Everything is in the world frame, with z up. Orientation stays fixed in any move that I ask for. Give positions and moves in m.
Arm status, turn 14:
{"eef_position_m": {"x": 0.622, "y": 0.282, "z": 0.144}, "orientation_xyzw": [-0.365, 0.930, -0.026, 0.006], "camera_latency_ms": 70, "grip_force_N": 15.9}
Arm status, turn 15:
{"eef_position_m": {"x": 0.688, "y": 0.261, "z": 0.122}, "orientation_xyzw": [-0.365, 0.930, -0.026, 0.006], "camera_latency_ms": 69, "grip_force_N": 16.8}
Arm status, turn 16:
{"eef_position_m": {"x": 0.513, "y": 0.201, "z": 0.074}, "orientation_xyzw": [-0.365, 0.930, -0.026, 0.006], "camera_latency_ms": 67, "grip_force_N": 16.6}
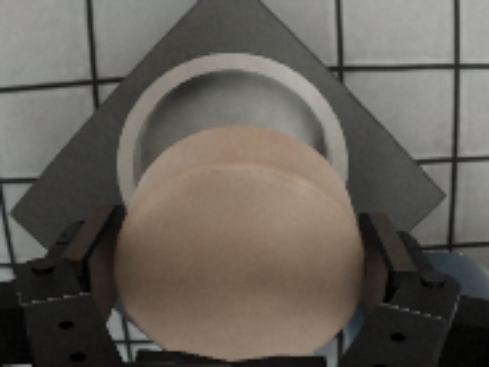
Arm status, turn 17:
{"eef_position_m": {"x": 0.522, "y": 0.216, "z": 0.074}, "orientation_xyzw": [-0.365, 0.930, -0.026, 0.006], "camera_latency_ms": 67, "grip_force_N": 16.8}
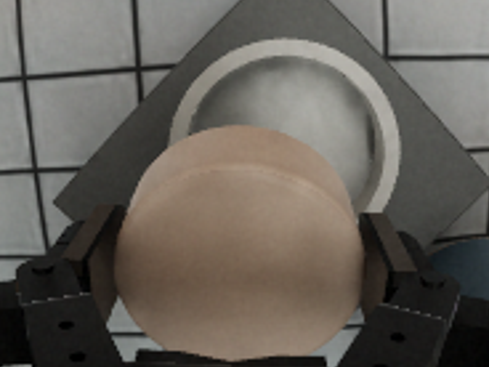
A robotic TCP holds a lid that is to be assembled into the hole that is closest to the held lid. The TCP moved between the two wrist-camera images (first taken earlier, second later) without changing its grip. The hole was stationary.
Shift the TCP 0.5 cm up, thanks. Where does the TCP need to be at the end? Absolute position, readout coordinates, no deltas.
{"x": 0.522, "y": 0.216, "z": 0.079}
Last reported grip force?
16.8 N
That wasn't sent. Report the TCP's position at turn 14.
{"x": 0.622, "y": 0.282, "z": 0.144}
